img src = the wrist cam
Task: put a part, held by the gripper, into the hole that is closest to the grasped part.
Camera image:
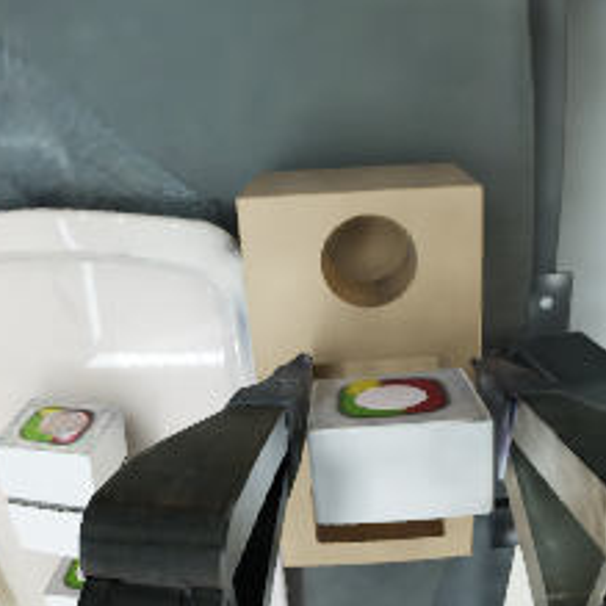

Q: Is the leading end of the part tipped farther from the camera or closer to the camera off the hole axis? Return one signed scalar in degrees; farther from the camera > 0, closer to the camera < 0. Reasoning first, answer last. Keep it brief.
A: If it were straight, the part would be seen about 30° from end-on
It's seen about 21° from end-on
Its rear end leans 30 - 21 = 9° closer to the camera, so its leading end points farther from the camera
=> 9

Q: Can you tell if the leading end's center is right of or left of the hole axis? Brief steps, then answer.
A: Leading end at (390, 412), hole at (375, 400)
Gap along the axis ≈ 11.4 mm
Pushed straight in, it lands at (387, 391)
Its miss has a component of 13.0 px right
Scale that way ≈ 3.71 px/mm
Offset = 13.0 / 3.71 = 3.5 mm
=> Right

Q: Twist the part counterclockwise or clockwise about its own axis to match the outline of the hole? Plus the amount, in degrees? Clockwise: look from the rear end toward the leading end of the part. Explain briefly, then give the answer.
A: Across its leading end, its midline runs from (316, 417) to (463, 405)
Matched to the hole, that would run from (316, 415) to (463, 406)
So it's rolled about 1° counterclockwise
=> 1 degree clockwise

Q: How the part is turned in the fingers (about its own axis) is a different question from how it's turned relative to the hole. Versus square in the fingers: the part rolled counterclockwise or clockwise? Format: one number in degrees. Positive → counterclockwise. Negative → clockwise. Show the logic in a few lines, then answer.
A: Across its leading end, its midline runs from (316, 417) to (463, 405)
Square in the fingers, that would run from (316, 412) to (463, 410)
So it's rolled about 4° counterclockwise
=> 4

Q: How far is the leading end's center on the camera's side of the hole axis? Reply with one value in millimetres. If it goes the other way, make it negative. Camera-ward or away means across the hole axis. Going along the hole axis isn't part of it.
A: 2.5

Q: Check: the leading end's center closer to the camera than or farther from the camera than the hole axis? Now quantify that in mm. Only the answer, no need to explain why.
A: 2.5 mm closer
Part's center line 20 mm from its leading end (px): (395, 443)
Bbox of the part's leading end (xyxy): [312, 366, 464, 454]
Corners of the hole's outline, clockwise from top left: (297, 364), (449, 355), (448, 432), (305, 441)
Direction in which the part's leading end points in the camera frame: [-0.02, -0.12, 0.99]
